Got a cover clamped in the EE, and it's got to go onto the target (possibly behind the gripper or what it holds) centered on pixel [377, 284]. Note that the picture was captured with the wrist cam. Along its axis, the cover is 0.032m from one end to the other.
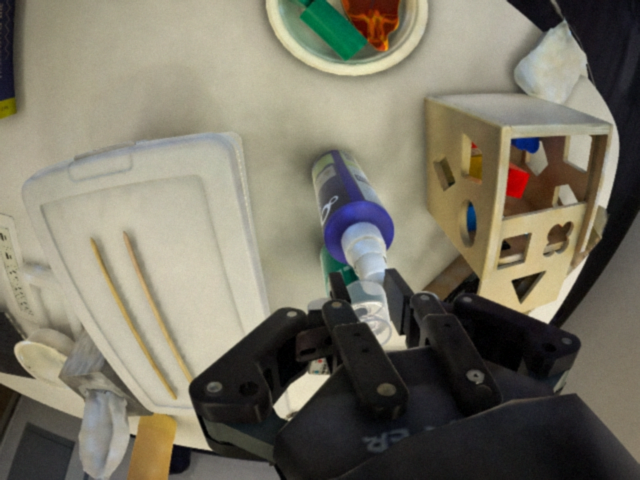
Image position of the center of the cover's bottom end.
x=362, y=299
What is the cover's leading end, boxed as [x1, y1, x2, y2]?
[339, 279, 385, 318]
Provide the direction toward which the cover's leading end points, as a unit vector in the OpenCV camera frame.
[-0.03, -0.37, 0.93]
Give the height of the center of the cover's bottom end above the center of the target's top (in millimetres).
6.2
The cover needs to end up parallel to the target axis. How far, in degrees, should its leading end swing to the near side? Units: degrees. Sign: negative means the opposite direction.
11
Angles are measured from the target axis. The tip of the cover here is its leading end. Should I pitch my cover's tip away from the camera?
No.
